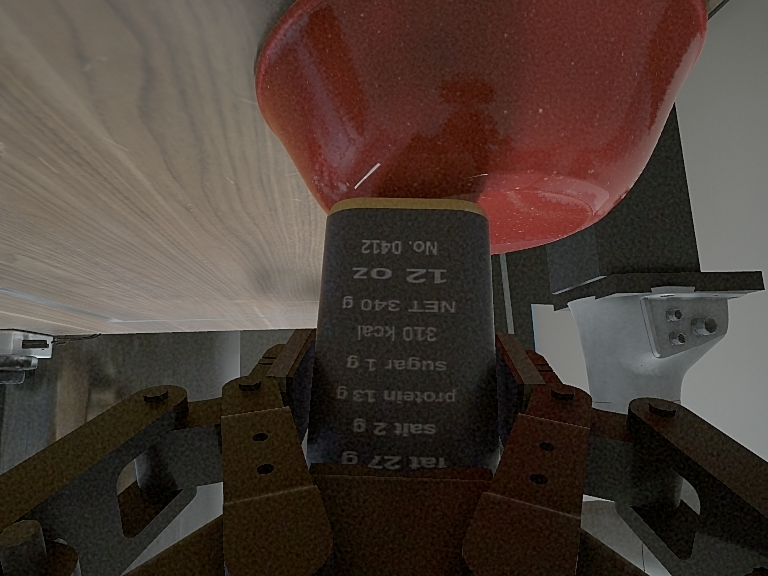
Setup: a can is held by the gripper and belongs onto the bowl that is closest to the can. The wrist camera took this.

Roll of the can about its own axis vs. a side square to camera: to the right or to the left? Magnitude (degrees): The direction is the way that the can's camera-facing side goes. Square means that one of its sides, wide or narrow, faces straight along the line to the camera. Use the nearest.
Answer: 1° right

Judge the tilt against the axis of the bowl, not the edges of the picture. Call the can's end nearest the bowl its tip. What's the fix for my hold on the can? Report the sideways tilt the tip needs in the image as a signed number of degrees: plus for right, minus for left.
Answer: -4°

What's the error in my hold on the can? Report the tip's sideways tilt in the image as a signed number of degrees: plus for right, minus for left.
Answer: 4°

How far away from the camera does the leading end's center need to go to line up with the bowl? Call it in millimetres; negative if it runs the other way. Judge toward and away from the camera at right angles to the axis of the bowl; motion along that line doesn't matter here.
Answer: 13.4

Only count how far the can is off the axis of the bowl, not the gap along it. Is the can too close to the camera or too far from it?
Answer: Too close

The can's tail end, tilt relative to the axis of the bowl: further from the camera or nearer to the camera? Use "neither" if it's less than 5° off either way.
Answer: neither

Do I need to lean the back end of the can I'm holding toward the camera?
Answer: No.

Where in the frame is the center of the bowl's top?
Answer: (474, 231)

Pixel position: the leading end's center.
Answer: (405, 247)

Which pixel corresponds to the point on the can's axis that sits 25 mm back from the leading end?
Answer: (403, 316)

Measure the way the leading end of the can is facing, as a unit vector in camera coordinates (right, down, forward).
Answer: [0.03, -0.97, 0.22]

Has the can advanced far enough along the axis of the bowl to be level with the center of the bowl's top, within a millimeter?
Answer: No

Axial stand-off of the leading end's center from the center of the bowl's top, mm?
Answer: 7.9 mm

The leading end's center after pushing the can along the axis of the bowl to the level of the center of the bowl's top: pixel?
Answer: (404, 226)

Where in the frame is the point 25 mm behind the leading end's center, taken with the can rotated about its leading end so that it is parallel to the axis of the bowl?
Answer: (408, 316)
